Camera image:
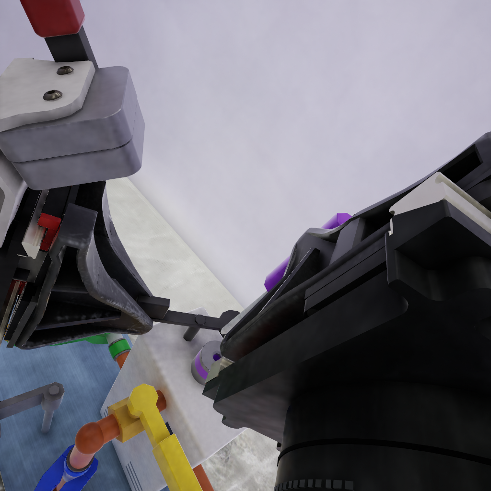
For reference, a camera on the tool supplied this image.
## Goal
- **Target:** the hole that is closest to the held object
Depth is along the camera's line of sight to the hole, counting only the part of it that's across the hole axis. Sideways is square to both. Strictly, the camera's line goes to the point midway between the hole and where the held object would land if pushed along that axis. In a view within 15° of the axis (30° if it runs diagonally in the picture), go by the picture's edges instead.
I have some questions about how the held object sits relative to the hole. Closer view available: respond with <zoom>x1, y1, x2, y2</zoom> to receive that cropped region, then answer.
<zoom>150, 280, 250, 380</zoom>
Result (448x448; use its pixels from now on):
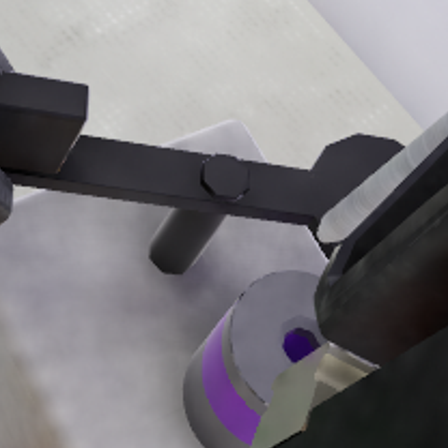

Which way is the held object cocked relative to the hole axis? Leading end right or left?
Left

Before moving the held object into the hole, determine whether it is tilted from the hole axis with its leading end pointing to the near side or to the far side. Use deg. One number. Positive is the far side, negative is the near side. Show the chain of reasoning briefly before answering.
If it were straight, the held object would be seen about 37° from end-on
It's seen about 36° from end-on
Its rear end leans 37 - 36 = 1° to the near side, so its leading end points to the far side
Final answer: 1
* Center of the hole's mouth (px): (304, 343)
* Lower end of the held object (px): (323, 235)
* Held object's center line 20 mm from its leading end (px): (383, 187)
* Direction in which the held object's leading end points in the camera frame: [-0.51, 0.55, 0.66]
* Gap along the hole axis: 27.3 mm
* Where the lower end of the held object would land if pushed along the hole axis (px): (262, 309)
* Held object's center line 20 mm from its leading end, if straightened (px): (374, 174)
